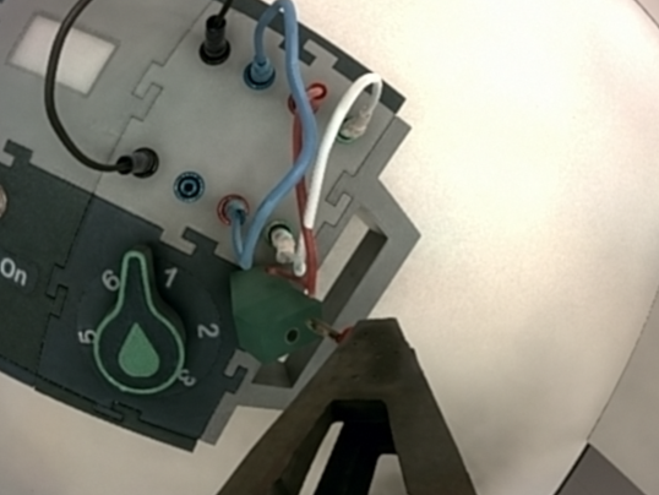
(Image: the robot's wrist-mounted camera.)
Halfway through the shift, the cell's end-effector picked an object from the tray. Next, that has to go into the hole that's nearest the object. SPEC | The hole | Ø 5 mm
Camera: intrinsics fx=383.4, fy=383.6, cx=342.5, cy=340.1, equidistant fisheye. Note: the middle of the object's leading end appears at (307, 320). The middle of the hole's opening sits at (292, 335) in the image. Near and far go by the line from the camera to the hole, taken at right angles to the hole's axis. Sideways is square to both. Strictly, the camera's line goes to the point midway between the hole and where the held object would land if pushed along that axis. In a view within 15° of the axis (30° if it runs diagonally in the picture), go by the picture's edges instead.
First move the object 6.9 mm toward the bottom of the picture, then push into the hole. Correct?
Not yet. Swing the object's back end 3° to the near side, pivoting on its leading end. Then make that move, and slide it straight in.
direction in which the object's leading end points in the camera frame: [-0.70, -0.41, 0.58]
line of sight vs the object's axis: 48°
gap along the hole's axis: 2.2 mm
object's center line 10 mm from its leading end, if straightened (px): (327, 331)
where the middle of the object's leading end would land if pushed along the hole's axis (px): (303, 318)
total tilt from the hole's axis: 4°
